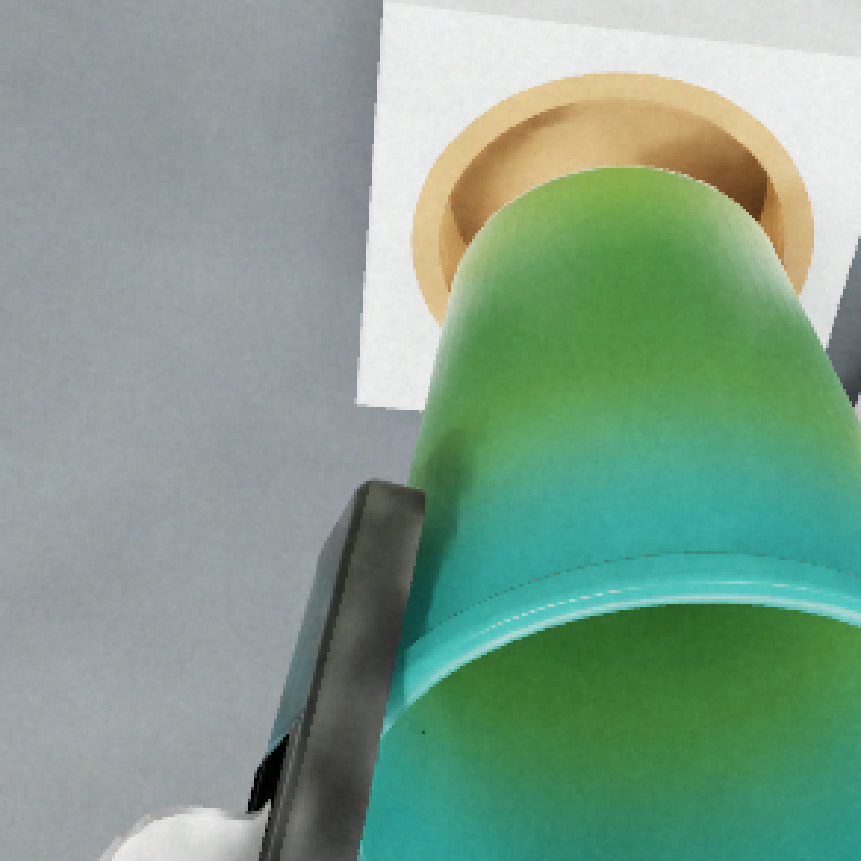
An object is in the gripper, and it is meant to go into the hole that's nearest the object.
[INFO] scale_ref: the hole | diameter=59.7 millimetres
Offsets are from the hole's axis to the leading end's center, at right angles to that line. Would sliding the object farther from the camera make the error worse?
No

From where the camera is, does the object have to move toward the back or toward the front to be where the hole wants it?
back

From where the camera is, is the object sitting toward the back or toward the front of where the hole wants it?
front
